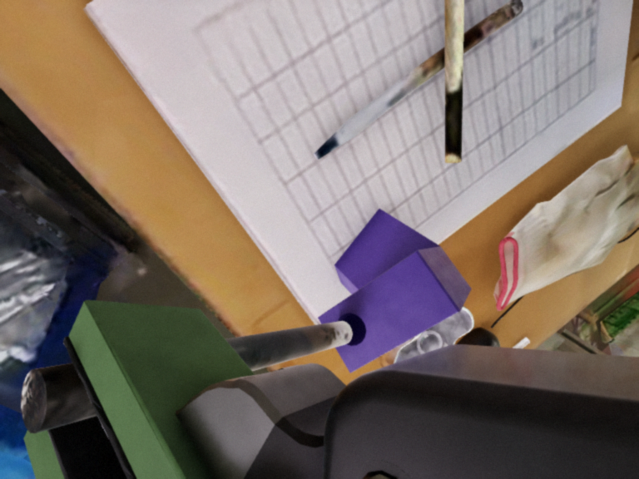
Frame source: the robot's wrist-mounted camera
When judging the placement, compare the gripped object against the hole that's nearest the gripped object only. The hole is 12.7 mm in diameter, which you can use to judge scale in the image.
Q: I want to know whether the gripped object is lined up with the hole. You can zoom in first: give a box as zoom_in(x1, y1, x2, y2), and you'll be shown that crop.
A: zoom_in(280, 300, 380, 400)
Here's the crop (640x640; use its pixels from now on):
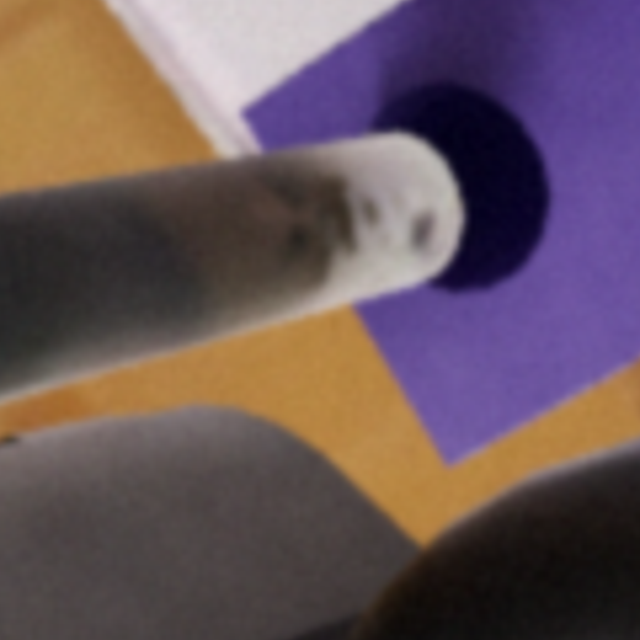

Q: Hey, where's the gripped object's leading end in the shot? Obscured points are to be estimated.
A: (397, 208)

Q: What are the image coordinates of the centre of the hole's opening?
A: (450, 187)

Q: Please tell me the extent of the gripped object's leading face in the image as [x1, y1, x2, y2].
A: [333, 133, 463, 283]

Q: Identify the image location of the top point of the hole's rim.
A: (450, 81)

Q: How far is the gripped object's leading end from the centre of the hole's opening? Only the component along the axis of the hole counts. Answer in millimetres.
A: 2.9 mm

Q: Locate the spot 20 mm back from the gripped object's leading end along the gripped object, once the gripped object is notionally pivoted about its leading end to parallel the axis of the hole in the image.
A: (248, 299)

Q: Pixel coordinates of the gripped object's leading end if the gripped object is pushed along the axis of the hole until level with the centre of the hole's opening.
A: (415, 196)

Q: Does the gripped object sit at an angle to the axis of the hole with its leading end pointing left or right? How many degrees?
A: right, 4 degrees

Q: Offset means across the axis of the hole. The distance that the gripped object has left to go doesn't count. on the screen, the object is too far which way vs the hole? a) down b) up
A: a

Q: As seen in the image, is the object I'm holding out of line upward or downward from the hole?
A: downward

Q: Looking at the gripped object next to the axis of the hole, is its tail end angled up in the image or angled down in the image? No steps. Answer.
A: up

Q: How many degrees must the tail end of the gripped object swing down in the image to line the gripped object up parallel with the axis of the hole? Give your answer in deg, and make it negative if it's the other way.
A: 7
